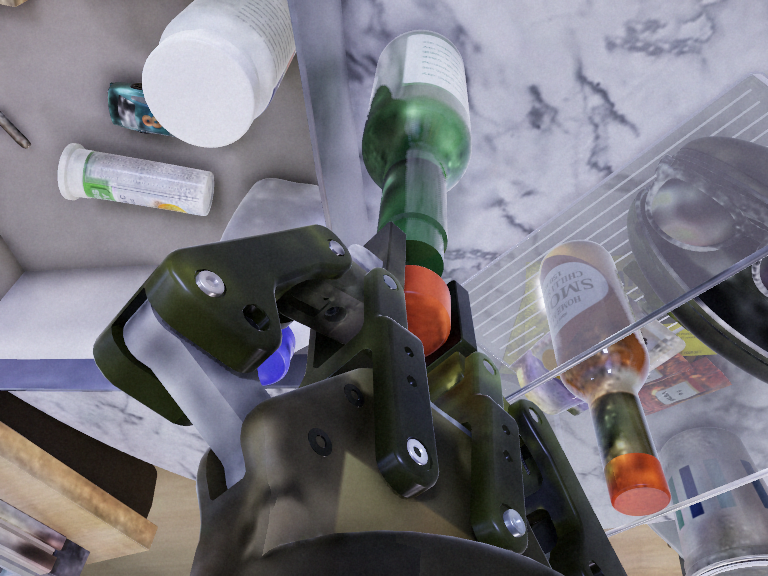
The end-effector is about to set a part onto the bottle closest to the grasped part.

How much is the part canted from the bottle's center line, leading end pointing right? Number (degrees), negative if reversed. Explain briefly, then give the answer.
Leading end at (409, 299)
10 mm back along its center line: (408, 317)
If it were straight, that would be at (408, 320)
The difference has a component of 0.9 px left
At about 3.27 px/mm, that's 0.9 / 3.27 = 0.3 mm
Its tail end leans asin(0.3 / 10) = 2° that way, so its leading end points right
Final answer: 2
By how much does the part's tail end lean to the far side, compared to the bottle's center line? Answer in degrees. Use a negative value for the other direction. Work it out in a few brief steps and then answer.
Leading end at (409, 299)
10 mm back along its center line: (408, 317)
If it were straight, that would be at (408, 320)
The difference has a component of 3.2 px to the near side
At about 2.36 px/mm, that's 3.2 / 2.36 = 1.4 mm
Its tail end leans asin(1.4 / 10) = 8° that way, so its leading end points to the far side
Final answer: -8
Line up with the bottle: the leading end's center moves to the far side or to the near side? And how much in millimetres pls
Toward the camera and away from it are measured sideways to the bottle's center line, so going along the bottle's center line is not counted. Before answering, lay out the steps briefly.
Leading end at (409, 299), bottle at (410, 266)
Gap along the axis ≈ 16.3 mm
Pushed straight on, it lands at (411, 267)
Its miss has a component of 0.3 px to the far side
Scale that way ≈ 2.29 px/mm
Offset = 0.3 / 2.29 = 0.1 mm
Final answer: 0.1 mm to the near side
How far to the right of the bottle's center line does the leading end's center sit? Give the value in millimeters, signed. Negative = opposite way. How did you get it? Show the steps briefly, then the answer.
Leading end at (409, 299), bottle at (410, 266)
Gap along the axis ≈ 16.3 mm
Pushed straight on, it lands at (411, 267)
Its miss has a component of 1.1 px right
Scale that way ≈ 2.95 px/mm
Offset = 1.1 / 2.95 = 0.4 mm
Final answer: 0.4
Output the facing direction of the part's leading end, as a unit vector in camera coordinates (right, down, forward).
[0.09, -0.54, 0.84]
